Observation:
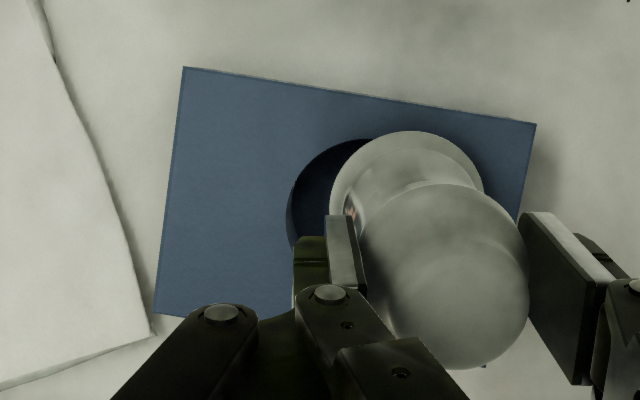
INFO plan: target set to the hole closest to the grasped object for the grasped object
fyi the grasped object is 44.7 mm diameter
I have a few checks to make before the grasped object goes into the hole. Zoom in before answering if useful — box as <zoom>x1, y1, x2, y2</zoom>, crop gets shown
<zoom>220, 0, 590, 370</zoom>
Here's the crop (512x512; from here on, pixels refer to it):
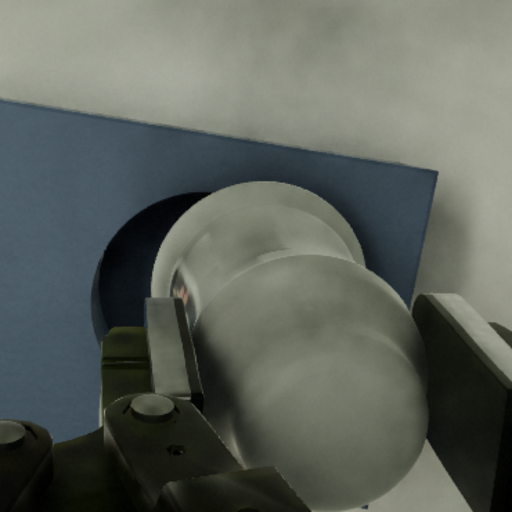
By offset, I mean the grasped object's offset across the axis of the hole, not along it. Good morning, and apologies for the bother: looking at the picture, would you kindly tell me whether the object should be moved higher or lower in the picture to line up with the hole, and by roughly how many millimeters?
Lower, by 5.8 mm
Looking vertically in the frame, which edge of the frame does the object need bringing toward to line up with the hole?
The bottom edge
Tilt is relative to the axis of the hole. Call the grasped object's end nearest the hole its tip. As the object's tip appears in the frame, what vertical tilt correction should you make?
Tip tilted down
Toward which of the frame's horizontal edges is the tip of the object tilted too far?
Toward the top edge
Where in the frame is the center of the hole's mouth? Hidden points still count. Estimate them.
(203, 305)
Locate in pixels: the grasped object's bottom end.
(257, 285)
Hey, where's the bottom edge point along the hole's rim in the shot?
(202, 414)
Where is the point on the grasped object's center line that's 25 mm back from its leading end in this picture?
(279, 326)
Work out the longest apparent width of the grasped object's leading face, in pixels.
215
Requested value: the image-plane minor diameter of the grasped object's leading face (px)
201
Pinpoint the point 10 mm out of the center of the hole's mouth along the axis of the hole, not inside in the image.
(205, 314)
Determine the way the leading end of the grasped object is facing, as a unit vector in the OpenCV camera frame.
[-0.04, -0.29, 0.96]
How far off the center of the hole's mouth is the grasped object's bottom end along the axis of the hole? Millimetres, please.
Can't tell exactly when looking along the axis: about 4 to 27 mm. A side view would settle it.
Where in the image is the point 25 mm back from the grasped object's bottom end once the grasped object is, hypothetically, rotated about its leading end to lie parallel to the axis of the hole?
(268, 308)
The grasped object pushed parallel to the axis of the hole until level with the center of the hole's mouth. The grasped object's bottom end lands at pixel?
(254, 279)
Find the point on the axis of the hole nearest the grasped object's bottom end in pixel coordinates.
(204, 312)
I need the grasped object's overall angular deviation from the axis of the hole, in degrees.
9
